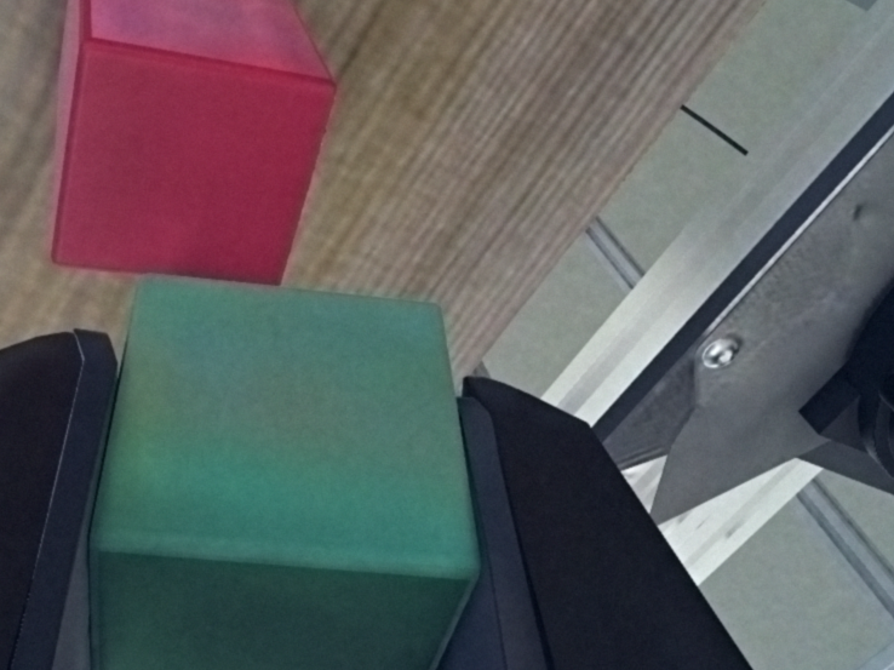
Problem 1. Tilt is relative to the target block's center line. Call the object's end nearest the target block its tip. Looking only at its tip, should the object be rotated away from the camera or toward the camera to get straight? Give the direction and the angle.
Away from the camera, 4.6°
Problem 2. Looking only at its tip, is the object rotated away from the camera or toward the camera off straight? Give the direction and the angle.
Toward the camera, 4.6°
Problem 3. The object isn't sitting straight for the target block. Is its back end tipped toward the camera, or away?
Away
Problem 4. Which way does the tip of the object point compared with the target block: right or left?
Right
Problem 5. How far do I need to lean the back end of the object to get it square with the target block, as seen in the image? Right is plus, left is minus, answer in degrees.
11.4°
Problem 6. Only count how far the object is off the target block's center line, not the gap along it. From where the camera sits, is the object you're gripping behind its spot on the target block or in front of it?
Behind
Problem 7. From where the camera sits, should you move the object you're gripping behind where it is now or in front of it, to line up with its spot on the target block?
In front
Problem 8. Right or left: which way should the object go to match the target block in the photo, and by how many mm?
Left, 4 mm
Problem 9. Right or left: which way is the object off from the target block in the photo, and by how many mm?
Right, 4 mm
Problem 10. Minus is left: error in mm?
4 mm
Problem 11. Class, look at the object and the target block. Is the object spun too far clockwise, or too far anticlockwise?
anticlockwise
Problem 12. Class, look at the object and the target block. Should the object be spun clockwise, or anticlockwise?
clockwise
